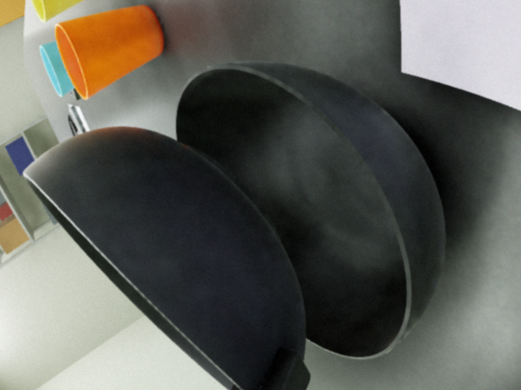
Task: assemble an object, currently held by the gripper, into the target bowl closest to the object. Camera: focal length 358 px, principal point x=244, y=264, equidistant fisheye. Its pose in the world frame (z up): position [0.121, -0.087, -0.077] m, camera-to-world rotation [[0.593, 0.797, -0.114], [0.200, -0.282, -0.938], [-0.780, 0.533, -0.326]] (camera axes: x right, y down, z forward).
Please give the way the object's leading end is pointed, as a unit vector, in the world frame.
[-0.21, 0.03, -0.98]

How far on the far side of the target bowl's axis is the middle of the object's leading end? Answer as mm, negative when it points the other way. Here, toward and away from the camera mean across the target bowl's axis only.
16.2

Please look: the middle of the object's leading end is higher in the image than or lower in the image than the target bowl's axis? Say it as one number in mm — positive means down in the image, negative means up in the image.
-22.2

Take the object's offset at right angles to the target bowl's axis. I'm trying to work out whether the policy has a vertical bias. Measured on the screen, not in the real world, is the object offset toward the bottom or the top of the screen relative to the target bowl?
Top

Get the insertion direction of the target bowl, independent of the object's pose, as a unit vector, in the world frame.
[0.00, 0.00, -1.00]

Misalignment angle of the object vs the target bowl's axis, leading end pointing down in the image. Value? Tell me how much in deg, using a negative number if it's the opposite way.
-12

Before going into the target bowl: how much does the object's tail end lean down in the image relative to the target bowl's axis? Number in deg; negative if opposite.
12

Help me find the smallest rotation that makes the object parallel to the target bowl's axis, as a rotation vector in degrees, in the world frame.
[-2, -12, 0]

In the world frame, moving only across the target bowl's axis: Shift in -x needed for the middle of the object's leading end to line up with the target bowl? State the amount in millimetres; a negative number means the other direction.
-25.4

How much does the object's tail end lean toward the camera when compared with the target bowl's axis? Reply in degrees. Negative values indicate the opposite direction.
1

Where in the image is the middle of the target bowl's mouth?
x=270, y=228

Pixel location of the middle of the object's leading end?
x=215, y=212

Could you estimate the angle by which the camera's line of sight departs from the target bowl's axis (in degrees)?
64

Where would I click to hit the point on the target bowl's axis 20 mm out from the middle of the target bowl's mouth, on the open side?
x=239, y=248

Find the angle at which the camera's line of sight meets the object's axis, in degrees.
69

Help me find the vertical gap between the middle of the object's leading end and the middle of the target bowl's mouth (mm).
14.6

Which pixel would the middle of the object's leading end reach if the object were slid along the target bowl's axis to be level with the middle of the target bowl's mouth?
x=237, y=199
